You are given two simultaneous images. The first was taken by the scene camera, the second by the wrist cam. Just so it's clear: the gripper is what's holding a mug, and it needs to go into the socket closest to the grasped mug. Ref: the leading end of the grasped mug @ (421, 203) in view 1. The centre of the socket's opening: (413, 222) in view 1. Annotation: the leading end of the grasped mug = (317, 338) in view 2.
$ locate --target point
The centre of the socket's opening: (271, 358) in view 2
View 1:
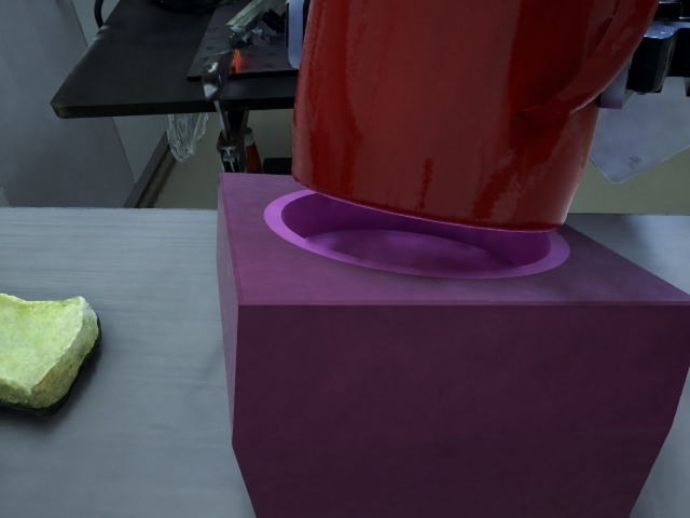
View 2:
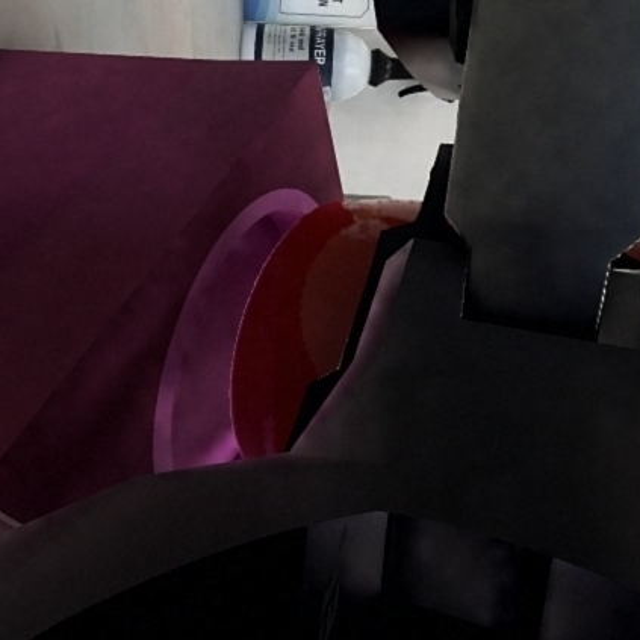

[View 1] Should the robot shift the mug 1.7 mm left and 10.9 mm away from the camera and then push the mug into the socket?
Not yet. Tilt the mug's back end 3° left and 7° towards the camera, pivoting on its leading end. Then make that move, and push it straight in.
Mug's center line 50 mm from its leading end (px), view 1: (456, 22)
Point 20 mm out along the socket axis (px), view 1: (421, 158)
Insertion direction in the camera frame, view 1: [-0.09, 0.94, 0.33]
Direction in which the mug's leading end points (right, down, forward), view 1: [-0.17, 0.96, 0.22]
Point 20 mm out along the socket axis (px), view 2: (338, 376)
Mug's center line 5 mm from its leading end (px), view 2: (333, 342)
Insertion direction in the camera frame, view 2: [-0.90, -0.14, 0.40]
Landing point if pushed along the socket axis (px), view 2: (289, 331)
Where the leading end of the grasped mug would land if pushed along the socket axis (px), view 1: (417, 233)
